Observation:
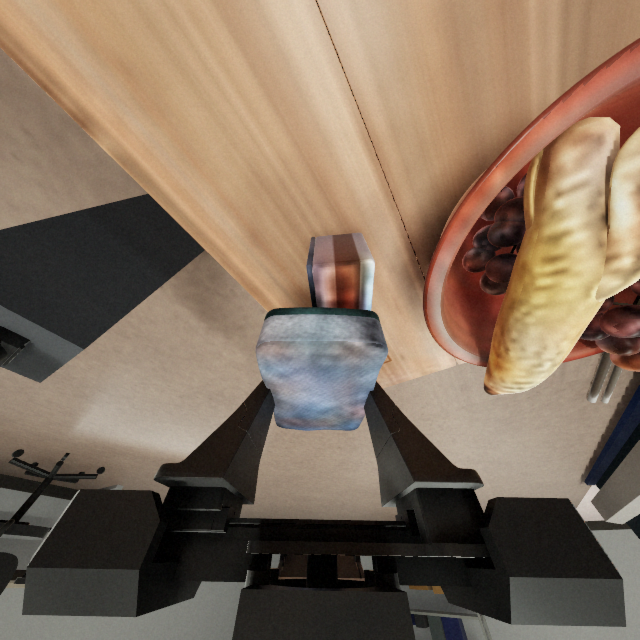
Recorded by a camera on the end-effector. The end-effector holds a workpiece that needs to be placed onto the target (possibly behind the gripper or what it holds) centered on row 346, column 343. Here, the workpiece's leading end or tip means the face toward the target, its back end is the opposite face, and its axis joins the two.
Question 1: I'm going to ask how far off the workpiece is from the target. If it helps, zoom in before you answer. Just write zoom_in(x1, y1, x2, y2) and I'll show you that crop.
zoom_in(120, 210, 410, 500)
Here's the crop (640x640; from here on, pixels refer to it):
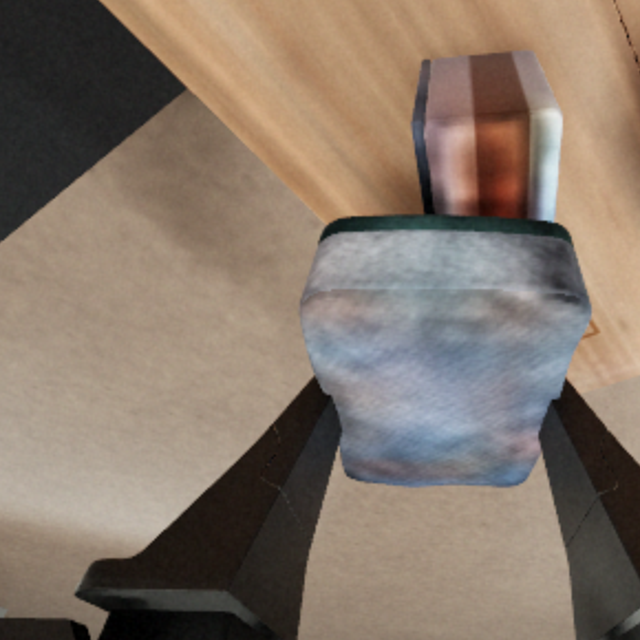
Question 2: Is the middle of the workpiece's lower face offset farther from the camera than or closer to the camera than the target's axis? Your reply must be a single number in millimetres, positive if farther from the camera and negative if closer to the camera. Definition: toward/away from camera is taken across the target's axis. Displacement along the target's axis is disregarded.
+2.3
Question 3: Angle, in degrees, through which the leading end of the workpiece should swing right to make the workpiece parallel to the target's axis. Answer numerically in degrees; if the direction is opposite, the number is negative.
0
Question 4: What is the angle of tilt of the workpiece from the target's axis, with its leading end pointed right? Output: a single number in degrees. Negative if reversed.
0
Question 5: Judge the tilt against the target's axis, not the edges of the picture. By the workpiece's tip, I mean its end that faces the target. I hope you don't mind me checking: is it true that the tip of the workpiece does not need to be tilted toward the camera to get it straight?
Yes
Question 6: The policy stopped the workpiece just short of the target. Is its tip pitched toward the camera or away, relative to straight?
Its tip is pitched toward the camera.
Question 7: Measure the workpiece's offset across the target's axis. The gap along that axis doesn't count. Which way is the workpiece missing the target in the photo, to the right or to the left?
It's missing it to the left.
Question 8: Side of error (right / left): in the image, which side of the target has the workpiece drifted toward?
Left
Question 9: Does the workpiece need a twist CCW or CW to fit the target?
It needs a 7° twist CCW.
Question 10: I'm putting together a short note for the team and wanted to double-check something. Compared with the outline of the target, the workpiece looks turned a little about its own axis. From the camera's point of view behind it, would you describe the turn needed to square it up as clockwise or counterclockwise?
Counterclockwise
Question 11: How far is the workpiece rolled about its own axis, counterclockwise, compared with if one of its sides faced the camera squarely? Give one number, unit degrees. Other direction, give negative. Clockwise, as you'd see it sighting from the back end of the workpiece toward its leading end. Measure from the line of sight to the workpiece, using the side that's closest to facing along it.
0
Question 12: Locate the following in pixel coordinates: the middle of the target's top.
(493, 301)
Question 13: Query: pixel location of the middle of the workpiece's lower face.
(441, 339)
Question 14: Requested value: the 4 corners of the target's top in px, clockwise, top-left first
(408, 123), (565, 109), (543, 406), (452, 410)
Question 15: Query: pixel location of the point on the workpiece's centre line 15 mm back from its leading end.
(440, 380)
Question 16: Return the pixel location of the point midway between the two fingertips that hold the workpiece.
(447, 354)
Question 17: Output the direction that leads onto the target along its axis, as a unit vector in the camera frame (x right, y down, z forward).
[0.02, -0.63, 0.78]
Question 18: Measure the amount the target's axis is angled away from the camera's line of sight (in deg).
47
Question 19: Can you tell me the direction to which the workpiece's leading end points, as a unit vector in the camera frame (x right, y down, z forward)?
[0.01, -0.67, 0.74]
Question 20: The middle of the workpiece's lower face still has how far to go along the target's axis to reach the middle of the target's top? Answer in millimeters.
14.6 mm
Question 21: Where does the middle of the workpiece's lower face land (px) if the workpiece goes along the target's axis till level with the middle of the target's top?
(442, 307)
